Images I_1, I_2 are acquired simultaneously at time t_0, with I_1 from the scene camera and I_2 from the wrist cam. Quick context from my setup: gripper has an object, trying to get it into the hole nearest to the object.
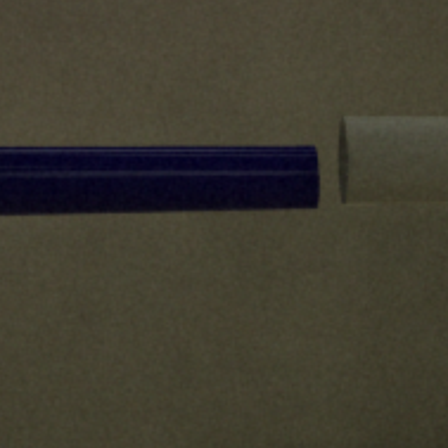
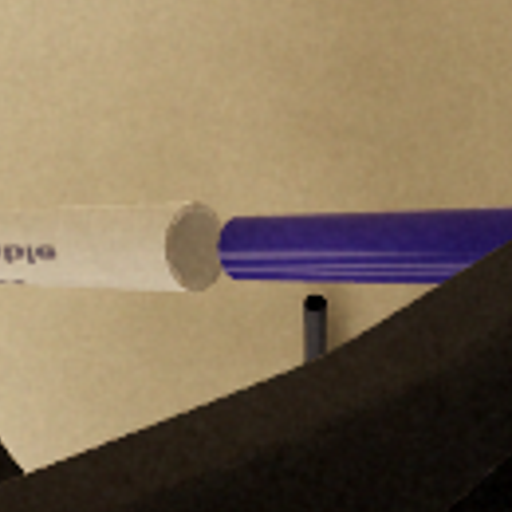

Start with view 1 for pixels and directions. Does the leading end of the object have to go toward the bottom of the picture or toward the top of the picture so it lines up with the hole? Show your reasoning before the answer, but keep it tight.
Leading end at [315, 177], hole at [343, 160]
Gap along the axis ≈ 2.2 mm
Pushed straight in, it lands at [339, 177]
Its miss has a component of 16.6 px toward the bottom of the picture
Scale that way ≈ 10.69 px/mm
Offset = 16.6 / 10.69 = 1.6 mm
Answer: Up
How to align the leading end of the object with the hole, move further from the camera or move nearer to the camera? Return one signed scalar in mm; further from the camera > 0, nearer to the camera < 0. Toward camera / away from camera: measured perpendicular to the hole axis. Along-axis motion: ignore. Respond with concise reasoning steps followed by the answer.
View 1: leading end at [315, 177], hole at [343, 160]
View 2: leading end at [239, 248], hole at [196, 247]
Let g be the gap along the axis, d the offset away from view 1's camera, and s the offset downward in view 1
s ≈ 1.6 mm
In view 1 it looks 2.6 mm out along the axis: 0.99 g + 0.12 d = 2.6
In view 2 it looks 4.0 mm out along the axis: 0.72 g + 0.62 d + 0.32 s = 4.0
Solving: g = 2.3 mm, d = 3.0 mm
Answer: -3.0
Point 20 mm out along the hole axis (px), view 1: [120, 160]
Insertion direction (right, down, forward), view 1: [0.97, -0.03, 0.26]
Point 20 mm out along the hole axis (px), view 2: [374, 248]
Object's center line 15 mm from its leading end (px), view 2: [372, 247]
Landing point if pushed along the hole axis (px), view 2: [222, 248]
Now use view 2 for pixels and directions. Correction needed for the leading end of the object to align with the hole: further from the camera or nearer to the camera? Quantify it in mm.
Nearer, 3.5 mm
